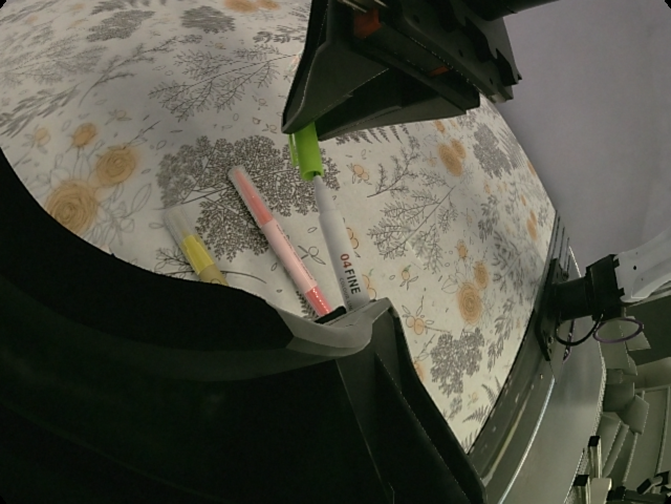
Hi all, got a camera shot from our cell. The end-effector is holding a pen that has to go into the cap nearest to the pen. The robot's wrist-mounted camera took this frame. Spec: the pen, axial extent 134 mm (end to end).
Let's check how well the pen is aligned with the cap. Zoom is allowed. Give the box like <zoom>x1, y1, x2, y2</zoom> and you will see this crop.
<zoom>260, 150, 370, 260</zoom>
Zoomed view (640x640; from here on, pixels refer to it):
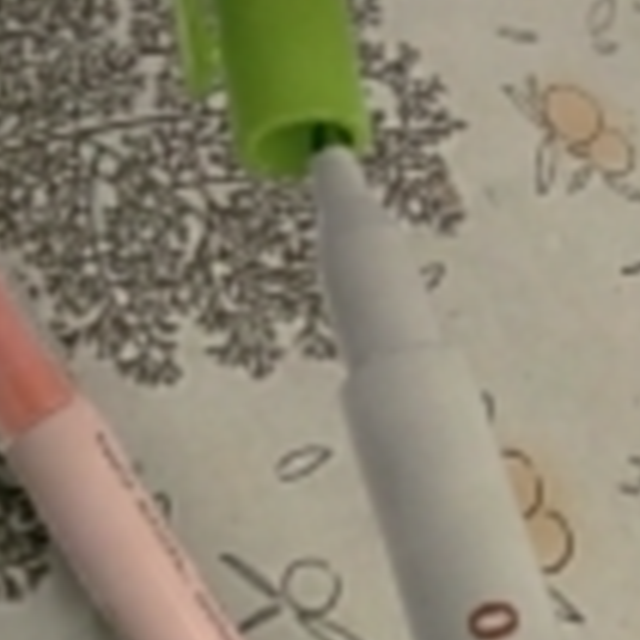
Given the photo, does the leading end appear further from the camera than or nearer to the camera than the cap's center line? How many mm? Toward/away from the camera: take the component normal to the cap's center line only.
4 mm nearer
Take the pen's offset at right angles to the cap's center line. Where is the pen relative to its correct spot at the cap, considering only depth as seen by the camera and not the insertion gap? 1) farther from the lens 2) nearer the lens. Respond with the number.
2
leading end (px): (319, 123)
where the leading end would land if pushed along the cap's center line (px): (318, 117)
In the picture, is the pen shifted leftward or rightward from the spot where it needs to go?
It's shifted rightward.
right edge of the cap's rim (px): (354, 137)
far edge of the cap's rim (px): (308, 170)
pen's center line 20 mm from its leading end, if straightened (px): (359, 349)
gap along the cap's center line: 1 mm
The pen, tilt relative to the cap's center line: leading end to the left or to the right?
left
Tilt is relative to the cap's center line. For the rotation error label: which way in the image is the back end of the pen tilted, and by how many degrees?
Right, 7°
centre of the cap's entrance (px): (304, 146)
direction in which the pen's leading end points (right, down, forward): [-0.29, -0.91, 0.28]
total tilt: 8 degrees
